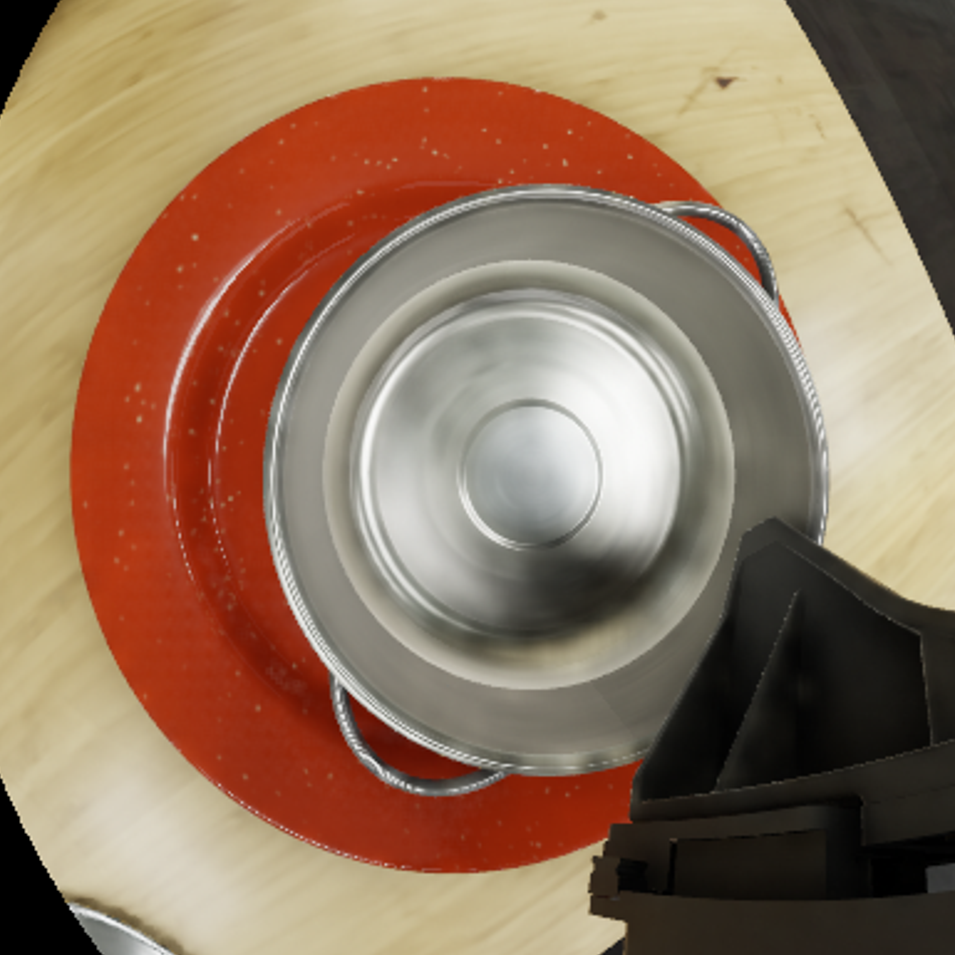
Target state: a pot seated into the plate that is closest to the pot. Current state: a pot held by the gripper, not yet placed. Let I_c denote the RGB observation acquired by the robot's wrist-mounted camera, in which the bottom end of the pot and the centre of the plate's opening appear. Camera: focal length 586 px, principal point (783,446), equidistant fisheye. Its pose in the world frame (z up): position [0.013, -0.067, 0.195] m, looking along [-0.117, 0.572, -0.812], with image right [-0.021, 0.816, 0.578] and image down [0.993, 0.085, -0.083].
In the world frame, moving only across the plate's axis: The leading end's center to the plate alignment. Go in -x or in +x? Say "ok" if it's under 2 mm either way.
ok
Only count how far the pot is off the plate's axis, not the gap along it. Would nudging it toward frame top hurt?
No
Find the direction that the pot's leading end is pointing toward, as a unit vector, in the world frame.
[-0.08, 0.03, -1.00]
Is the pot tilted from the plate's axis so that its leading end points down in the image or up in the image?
up
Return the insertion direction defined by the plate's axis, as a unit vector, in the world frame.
[0.00, 0.00, -1.00]
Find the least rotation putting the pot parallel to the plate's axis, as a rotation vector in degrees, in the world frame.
[-2, -5, 0]
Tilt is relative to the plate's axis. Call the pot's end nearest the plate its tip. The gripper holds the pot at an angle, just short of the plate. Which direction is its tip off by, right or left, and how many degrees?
Right, 2.0 degrees
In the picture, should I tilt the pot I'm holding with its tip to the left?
Yes
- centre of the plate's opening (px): (462,467)
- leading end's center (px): (531,475)
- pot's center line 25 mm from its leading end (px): (547,479)
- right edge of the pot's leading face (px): (693,481)
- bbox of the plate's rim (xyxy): [87, 91, 811, 863]
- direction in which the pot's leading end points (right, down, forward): [-0.55, 0.01, 0.84]
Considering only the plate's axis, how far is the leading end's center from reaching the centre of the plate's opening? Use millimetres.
Unclear from nearly end-on: roughly 5 to 23 mm. A side view would settle it.
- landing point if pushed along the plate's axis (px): (527,476)
